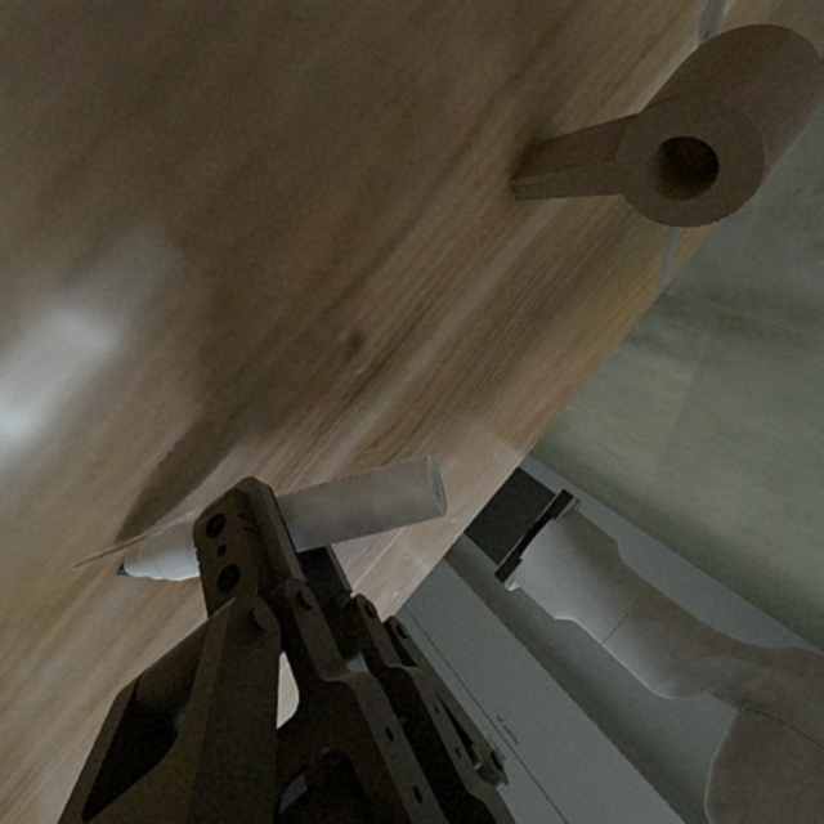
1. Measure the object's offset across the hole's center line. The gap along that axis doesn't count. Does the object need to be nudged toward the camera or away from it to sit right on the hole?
Away from it
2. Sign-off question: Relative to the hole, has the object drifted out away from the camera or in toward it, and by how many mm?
In toward the camera, 1 mm
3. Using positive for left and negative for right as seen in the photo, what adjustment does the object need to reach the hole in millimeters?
+4 mm
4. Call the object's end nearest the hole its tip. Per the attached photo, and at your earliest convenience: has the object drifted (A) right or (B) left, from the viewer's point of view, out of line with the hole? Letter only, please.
A
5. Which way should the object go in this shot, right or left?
It should go left.
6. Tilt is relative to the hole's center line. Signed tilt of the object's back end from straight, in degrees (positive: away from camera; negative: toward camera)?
+11°
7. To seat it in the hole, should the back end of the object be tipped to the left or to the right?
right
